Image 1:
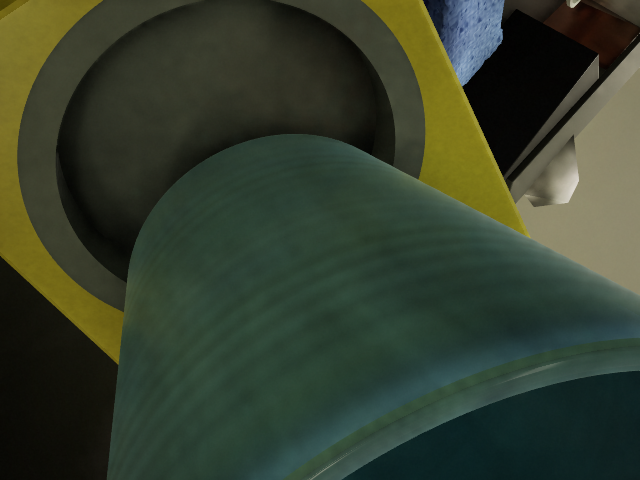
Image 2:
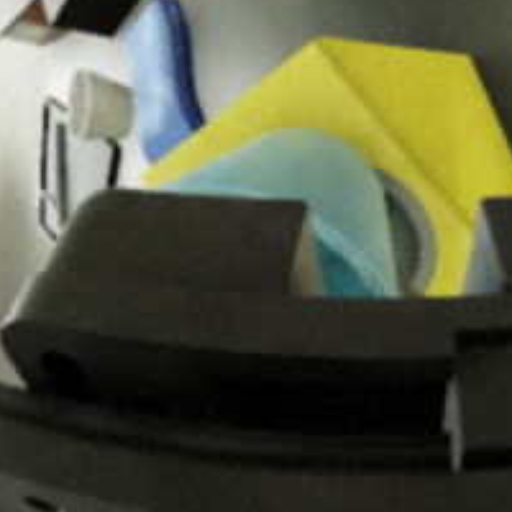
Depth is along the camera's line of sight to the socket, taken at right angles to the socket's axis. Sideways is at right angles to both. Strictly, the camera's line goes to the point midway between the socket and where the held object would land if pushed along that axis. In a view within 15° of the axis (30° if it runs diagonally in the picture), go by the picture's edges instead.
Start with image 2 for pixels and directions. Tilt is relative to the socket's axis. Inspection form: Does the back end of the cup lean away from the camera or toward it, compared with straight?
The back end leans 6° away from the camera.

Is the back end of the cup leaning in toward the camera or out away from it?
away

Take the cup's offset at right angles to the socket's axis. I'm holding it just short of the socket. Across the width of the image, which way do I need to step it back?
To the right.

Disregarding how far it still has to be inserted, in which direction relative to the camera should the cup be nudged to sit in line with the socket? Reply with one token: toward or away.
away

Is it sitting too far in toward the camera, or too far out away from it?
Too far in toward the camera
